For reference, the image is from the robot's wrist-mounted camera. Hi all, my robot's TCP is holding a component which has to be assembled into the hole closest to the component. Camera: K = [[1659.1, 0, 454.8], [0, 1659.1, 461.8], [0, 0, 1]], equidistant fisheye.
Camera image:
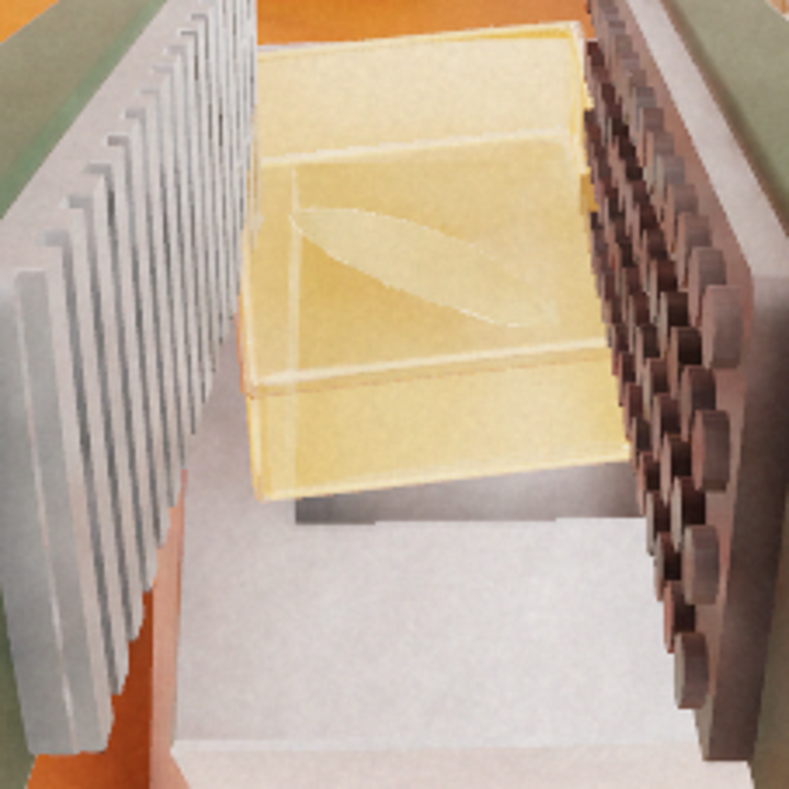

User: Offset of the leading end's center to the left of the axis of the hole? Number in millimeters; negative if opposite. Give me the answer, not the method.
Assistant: 4.5
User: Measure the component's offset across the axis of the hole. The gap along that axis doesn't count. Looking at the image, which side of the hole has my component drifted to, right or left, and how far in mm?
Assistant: Left, 4.5 mm
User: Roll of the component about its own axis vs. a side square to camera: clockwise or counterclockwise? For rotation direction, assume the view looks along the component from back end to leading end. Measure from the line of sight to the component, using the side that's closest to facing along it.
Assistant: counterclockwise
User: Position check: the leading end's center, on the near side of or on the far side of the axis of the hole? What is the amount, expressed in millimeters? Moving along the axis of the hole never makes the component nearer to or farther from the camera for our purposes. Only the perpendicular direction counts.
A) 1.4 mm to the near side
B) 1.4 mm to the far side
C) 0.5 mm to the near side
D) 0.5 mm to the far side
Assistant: B
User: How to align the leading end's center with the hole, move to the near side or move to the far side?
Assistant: near side
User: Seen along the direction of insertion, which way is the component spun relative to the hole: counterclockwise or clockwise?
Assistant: It's spun counterclockwise.
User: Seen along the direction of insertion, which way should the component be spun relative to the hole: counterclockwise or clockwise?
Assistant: It should be spun clockwise.
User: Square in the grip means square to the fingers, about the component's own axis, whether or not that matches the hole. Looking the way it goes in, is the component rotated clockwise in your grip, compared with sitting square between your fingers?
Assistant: No
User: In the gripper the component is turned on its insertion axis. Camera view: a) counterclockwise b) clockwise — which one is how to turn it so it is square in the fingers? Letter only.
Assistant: b
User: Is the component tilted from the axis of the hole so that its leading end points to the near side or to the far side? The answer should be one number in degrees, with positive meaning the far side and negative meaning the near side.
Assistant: -1
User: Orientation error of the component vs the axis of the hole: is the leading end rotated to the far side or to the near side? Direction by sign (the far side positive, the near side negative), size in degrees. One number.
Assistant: -1
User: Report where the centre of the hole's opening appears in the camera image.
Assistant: [482, 329]
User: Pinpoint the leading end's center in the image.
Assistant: [426, 304]
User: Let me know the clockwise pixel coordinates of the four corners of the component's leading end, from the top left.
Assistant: [229, 167], [576, 130], [646, 460], [255, 505]
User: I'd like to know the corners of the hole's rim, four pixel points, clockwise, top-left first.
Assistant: [293, 164], [658, 159], [695, 516], [283, 524]
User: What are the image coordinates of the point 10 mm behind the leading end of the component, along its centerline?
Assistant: [425, 231]
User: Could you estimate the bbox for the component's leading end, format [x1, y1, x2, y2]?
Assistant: [229, 130, 646, 505]
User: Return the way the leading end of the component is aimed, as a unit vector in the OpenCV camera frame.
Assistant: [0.00, 0.45, 0.89]
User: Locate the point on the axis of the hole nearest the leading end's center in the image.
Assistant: [483, 320]
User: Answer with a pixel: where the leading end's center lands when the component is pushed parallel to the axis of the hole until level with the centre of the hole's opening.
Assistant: [426, 313]
